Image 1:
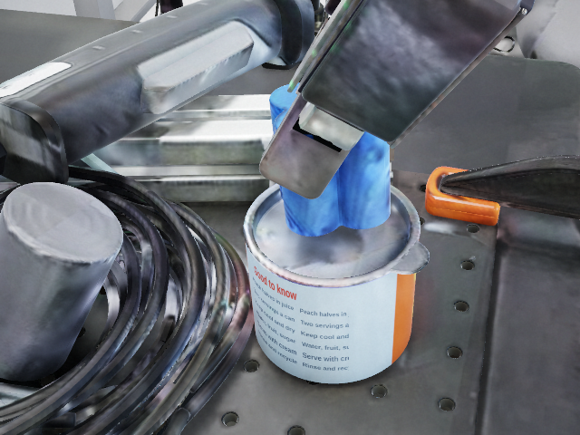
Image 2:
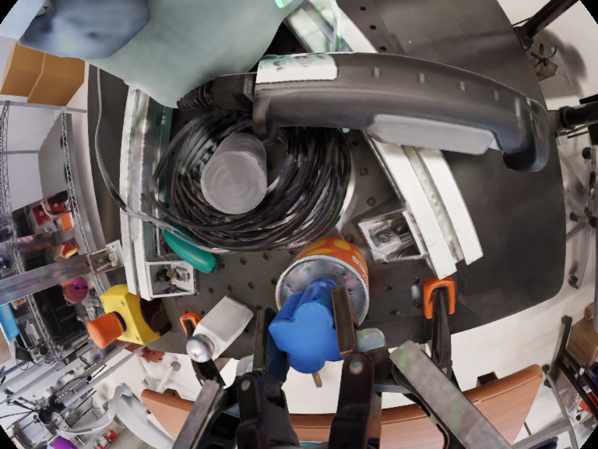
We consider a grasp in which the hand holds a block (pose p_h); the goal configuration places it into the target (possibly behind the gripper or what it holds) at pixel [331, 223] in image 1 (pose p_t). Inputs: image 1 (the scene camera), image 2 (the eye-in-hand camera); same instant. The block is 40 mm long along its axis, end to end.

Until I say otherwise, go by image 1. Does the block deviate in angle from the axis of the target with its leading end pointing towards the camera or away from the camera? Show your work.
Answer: If it were straight, the block would be seen about 51° from end-on
It's seen about 55° from end-on
Its back end leans 55 - 51 = 4° away from the camera, so its leading end points towards the camera
Final answer: towards
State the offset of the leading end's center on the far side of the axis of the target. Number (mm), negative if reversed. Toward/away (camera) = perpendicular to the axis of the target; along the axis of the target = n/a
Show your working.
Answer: Image 1: leading end at (334, 202), target at (331, 223)
Image 2: leading end at (319, 308), target at (321, 301)
Let g be the gap along the axis, d the offset away from image 1's camera, and s the offset to the right in image 1
s ≈ 1.1 mm
In image 1 it looks 7.4 mm out along the axis: 0.76 g + 0.65 d = 7.4
In image 2 it looks 5.1 mm out along the axis: 0.48 g - 0.6 d + 0.64 s = 5.1
Solving: g = 9.5 mm, d = 0.3 mm
Final answer: 0.3
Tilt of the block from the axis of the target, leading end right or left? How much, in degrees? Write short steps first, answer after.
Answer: Leading end at (334, 202)
10 mm back along its center line: (332, 179)
If it were straight, that would be at (334, 180)
The difference has a component of 1.8 px left
At about 2.85 px/mm, that's 1.8 / 2.85 = 0.6 mm
Its back end leans asin(0.6 / 10) = 3° that way, so its leading end points right
Final answer: right, 3°
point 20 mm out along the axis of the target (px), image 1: (331, 179)
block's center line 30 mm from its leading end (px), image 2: (312, 331)
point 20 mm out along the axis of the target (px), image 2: (315, 316)
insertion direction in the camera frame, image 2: [0.23, -0.17, 0.96]
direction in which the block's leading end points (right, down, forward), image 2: [0.21, -0.09, 0.97]
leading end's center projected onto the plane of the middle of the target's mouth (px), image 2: (322, 302)
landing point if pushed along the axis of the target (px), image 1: (334, 222)
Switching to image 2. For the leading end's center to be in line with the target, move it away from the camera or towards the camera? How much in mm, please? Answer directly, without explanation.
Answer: towards, 0.6 mm
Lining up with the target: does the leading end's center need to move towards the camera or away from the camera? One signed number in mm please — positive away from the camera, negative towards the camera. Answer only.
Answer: -0.6
